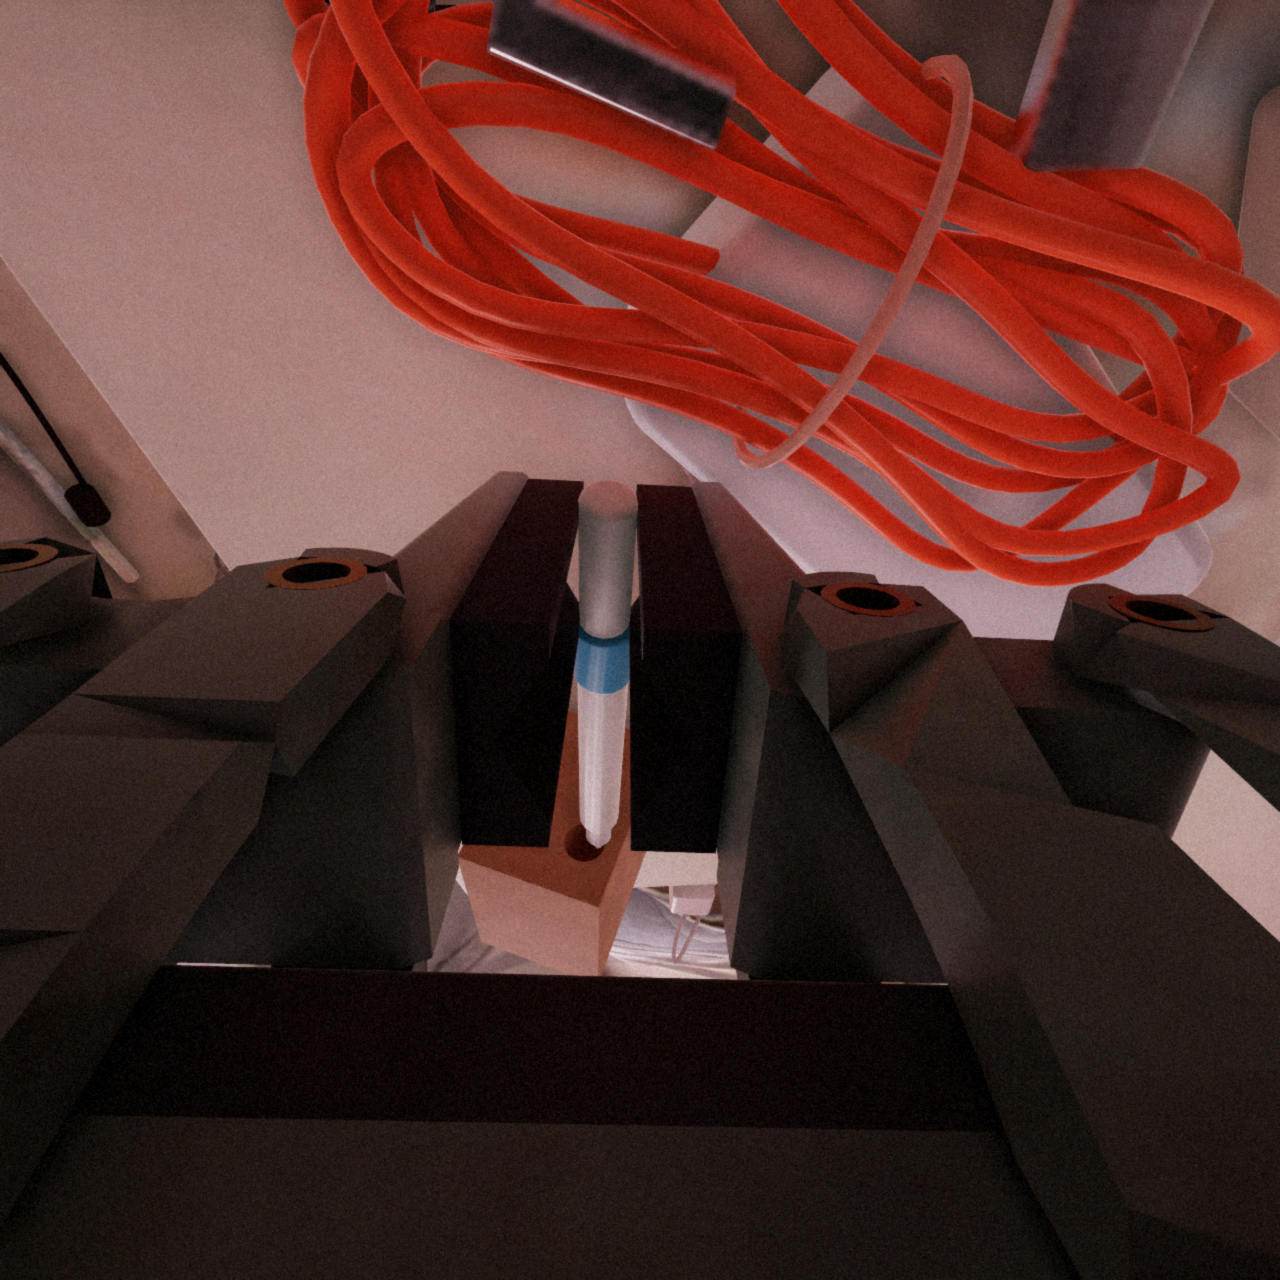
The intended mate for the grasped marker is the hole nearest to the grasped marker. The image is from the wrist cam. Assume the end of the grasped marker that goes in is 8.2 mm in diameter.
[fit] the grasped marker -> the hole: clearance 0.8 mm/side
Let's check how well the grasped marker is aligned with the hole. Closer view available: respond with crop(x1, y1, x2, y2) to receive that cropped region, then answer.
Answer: crop(500, 770, 670, 940)
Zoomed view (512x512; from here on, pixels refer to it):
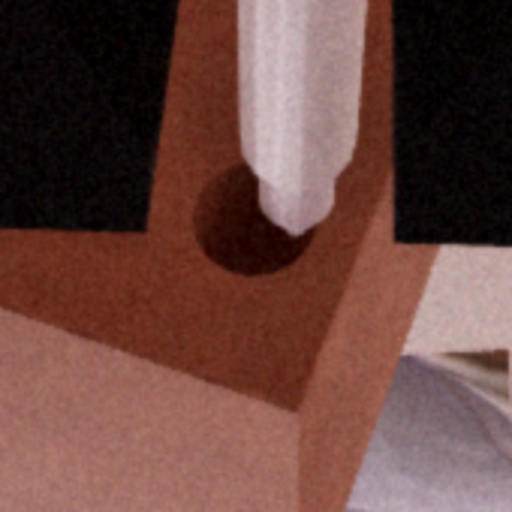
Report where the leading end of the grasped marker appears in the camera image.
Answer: (295, 229)
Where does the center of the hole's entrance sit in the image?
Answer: (254, 218)
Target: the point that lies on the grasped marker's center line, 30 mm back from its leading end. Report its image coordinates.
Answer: (301, 39)
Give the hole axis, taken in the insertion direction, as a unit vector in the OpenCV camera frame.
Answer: [-0.05, 0.68, 0.74]
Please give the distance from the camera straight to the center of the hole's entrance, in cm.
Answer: 18.3 cm
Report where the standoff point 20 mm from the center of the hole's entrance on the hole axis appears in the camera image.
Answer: (253, 86)
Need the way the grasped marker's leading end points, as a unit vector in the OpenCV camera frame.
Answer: [-0.06, 0.63, 0.77]
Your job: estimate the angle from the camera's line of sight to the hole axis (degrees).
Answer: 27 deg
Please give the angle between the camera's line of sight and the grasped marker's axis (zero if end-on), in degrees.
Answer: 24 deg
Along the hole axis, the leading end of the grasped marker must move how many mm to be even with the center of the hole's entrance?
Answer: 6.0 mm
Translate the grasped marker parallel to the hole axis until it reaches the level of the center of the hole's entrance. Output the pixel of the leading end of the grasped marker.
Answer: (295, 265)
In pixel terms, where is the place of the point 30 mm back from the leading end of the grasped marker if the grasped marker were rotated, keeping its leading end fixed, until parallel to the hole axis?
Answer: (298, 15)
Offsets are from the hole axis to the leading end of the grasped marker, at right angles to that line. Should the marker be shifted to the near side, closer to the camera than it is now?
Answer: No
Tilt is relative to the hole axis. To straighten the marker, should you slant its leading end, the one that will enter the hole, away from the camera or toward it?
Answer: toward
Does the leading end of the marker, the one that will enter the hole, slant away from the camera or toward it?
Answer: away
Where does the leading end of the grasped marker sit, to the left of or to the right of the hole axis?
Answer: Right
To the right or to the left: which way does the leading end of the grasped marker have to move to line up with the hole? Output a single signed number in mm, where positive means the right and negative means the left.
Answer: -3.2
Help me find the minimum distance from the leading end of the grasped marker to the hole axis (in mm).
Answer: 5.2 mm
